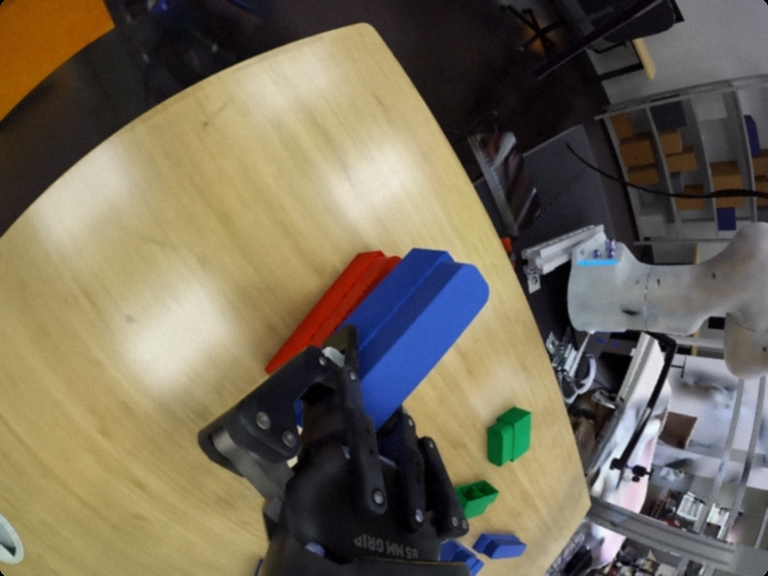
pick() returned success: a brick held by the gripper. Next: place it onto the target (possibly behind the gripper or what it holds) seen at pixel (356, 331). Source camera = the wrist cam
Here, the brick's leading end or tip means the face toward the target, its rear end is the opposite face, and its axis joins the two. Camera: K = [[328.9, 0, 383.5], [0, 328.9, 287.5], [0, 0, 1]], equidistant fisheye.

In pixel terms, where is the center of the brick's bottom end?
[363, 332]

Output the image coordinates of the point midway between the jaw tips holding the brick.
[361, 355]

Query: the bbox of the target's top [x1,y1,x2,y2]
[283, 250, 418, 415]

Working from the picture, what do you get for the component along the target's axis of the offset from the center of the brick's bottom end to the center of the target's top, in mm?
10.9

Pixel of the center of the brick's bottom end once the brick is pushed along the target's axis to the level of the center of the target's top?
[356, 330]

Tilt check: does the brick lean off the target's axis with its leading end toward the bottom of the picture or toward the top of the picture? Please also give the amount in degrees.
8° up

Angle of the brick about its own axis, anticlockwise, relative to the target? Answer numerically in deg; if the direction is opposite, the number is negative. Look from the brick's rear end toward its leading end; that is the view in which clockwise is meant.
-1

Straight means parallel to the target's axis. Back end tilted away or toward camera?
toward

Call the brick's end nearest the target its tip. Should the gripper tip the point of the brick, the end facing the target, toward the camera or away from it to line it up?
Toward the camera
